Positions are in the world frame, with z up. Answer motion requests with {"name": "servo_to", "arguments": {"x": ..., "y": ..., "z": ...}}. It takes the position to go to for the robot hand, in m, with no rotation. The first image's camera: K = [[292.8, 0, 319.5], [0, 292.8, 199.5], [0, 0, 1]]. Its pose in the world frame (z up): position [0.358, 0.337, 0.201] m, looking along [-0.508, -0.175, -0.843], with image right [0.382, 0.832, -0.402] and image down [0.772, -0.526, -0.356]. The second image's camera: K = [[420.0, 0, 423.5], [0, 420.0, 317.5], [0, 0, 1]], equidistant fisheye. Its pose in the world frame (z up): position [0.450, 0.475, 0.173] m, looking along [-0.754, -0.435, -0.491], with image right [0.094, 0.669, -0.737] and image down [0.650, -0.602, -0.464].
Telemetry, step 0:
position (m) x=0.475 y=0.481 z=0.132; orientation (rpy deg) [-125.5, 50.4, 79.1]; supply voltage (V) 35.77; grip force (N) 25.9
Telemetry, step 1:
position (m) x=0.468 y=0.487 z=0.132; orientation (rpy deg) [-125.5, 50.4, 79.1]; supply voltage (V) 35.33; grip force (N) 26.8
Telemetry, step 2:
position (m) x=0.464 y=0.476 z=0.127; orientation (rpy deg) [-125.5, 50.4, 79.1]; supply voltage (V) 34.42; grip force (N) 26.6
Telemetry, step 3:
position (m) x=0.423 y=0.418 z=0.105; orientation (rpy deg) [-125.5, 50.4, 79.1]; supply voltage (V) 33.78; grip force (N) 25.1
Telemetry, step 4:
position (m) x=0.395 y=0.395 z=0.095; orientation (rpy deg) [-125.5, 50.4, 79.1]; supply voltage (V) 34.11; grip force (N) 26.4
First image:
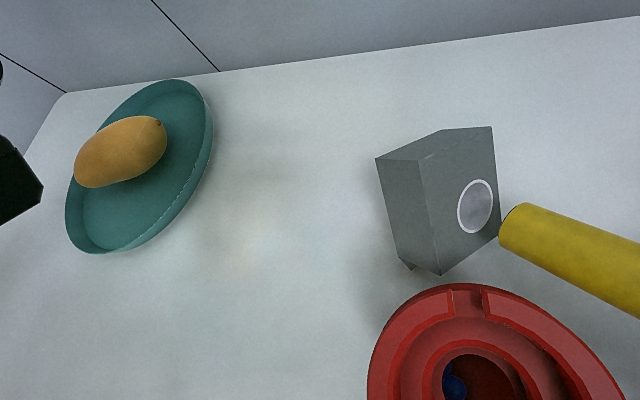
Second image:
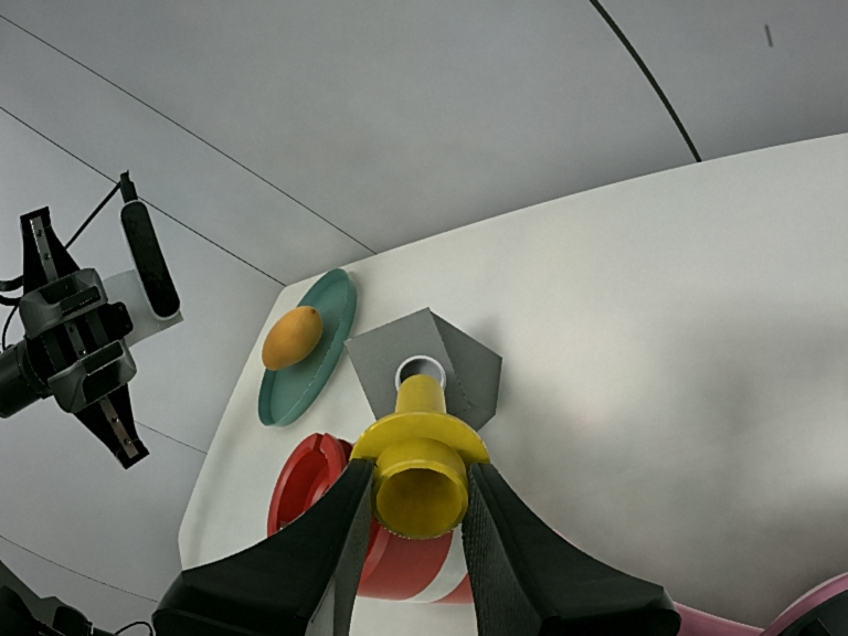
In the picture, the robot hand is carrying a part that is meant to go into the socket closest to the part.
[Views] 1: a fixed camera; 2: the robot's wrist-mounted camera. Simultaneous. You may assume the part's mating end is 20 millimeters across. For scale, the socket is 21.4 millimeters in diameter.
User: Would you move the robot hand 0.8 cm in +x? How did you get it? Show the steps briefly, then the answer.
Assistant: Now at x=0.395 y=0.395 z=0.095
Move by x=0.008 y=0.000 z=0.000
x: 0.395 + 0.008 = 0.403
y: 0.395 + 0.000 = 0.395
z: 0.095 + 0.000 = 0.095
Answer: {"name": "servo_to", "arguments": {"x": 0.403, "y": 0.395, "z": 0.095}}
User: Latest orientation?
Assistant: [-125.5, 50.4, 79.1]
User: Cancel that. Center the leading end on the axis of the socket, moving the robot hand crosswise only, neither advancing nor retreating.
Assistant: {"name": "servo_to", "arguments": {"x": 0.392, "y": 0.398, "z": 0.097}}
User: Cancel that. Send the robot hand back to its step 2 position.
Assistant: {"name": "servo_to", "arguments": {"x": 0.464, "y": 0.476, "z": 0.127}}
